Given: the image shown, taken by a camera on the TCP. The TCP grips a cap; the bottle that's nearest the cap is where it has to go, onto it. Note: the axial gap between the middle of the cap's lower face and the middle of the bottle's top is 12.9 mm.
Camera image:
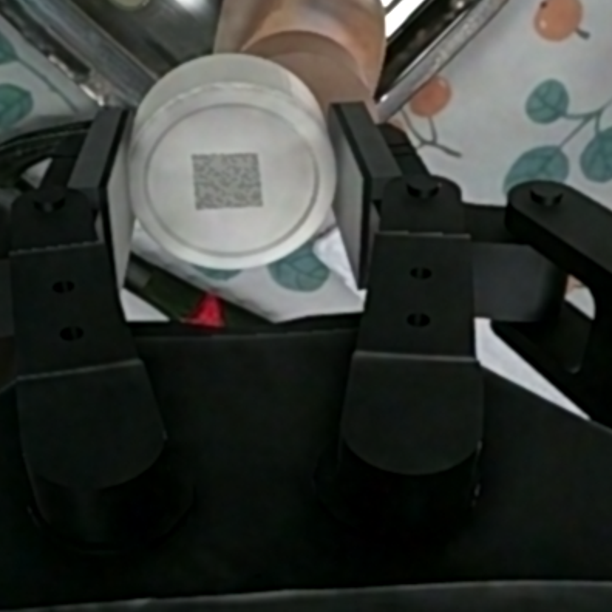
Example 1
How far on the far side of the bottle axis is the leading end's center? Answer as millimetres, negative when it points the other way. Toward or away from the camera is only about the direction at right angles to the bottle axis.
-2
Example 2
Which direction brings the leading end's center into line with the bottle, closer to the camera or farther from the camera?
farther
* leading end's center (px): [229, 145]
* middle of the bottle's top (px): [298, 129]
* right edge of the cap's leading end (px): [326, 141]
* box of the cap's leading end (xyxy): [131, 53, 325, 228]
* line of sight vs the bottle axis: 24°
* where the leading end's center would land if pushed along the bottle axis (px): [231, 121]
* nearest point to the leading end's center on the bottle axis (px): [301, 153]
